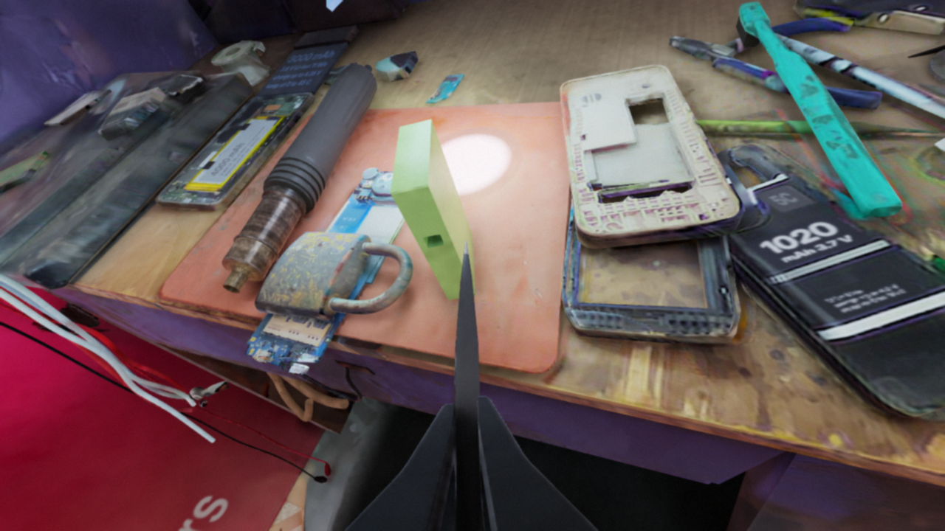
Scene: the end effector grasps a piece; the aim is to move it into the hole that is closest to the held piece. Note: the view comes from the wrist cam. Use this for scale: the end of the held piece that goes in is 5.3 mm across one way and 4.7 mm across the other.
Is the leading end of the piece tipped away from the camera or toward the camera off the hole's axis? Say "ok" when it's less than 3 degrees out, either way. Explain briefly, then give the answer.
Leading end at (465, 242)
50 mm back along its center line: (466, 363)
If it were straight, that would be at (470, 362)
The difference has a component of 1.5 px away from the camera
At about 1.3 px/mm, that's 1.5 / 1.3 = 1.2 mm
Its tail end leans asin(1.2 / 50) = 1° that way, so its leading end points toward the camera
So: ok

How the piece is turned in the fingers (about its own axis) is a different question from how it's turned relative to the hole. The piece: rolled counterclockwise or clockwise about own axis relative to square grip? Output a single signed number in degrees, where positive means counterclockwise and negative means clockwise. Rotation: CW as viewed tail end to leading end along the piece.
-9

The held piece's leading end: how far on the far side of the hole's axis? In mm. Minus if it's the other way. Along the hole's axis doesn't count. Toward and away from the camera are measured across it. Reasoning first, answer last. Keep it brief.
Leading end at (465, 242), hole at (433, 241)
Gap along the axis ≈ 2.5 mm
Pushed straight in, it lands at (465, 237)
Its miss has a component of 3.7 px toward the camera
Scale that way ≈ 1.66 px/mm
Offset = 3.7 / 1.66 = 2.2 mm
So: -2.2

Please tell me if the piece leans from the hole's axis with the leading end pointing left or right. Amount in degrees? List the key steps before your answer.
Leading end at (465, 242)
50 mm back along its center line: (466, 363)
If it were straight, that would be at (470, 362)
The difference has a component of 3.6 px left
At about 3.17 px/mm, that's 3.6 / 3.17 = 1.1 mm
Its tail end leans asin(1.1 / 50) = 1° that way, so its leading end points right
So: 1 degree right

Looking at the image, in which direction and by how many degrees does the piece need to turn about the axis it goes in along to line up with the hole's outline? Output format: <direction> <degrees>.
counterclockwise 21

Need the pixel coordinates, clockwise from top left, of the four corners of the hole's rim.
(422, 237), (439, 234), (444, 244), (427, 247)

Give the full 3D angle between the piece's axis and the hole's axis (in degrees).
2
